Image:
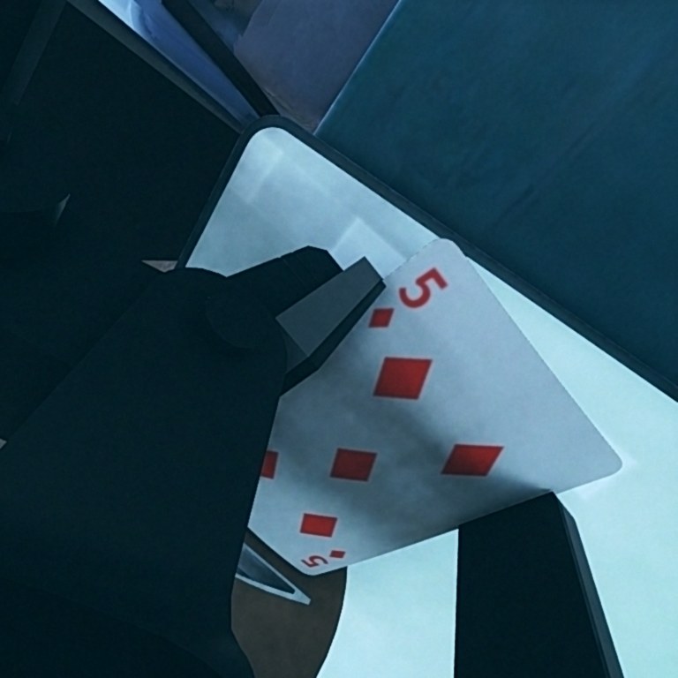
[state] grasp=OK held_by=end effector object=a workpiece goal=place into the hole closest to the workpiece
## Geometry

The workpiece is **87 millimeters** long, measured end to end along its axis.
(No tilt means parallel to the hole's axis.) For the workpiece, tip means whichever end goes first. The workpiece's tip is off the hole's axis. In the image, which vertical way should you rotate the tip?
Up
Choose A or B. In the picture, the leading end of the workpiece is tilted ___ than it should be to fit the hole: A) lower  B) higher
A
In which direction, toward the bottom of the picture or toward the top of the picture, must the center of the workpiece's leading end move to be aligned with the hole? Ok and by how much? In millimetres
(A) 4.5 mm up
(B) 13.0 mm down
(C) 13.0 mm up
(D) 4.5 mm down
D
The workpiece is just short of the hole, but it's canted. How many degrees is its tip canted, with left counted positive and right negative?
+16.2°
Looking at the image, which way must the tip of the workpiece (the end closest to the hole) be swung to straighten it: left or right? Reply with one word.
right
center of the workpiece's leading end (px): (243, 514)
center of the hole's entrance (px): (208, 536)
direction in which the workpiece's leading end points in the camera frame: [-0.71, 0.53, 0.47]
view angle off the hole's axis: 17.8°
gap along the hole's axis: 9.1 mm
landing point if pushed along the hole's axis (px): (233, 523)
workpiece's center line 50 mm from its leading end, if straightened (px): (323, 436)
